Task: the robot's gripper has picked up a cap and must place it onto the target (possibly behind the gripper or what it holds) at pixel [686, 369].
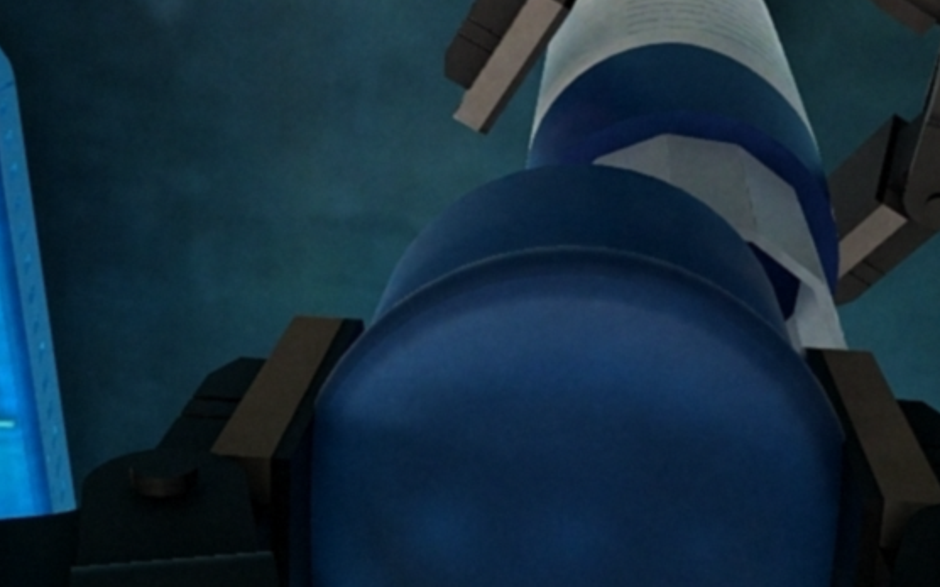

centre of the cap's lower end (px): (578,360)
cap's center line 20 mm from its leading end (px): (574,444)
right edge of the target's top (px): (850,369)
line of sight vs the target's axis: 26°
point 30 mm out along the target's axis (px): (696,495)
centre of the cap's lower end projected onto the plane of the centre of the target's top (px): (583,294)
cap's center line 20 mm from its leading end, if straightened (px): (571,450)

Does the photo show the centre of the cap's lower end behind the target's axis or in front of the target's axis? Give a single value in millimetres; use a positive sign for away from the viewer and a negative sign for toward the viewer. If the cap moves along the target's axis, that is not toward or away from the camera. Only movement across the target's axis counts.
-10.1

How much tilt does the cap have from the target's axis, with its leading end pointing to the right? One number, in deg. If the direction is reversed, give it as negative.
-1

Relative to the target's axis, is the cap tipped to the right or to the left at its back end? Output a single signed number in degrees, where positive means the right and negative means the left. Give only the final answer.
1

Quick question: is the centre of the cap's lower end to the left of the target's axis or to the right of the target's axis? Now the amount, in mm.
12.5 mm left

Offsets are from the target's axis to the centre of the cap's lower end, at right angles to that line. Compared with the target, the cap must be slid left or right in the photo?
Right

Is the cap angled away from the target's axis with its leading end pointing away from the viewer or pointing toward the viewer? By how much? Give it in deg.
2° away

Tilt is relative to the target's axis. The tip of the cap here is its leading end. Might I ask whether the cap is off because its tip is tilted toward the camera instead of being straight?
No
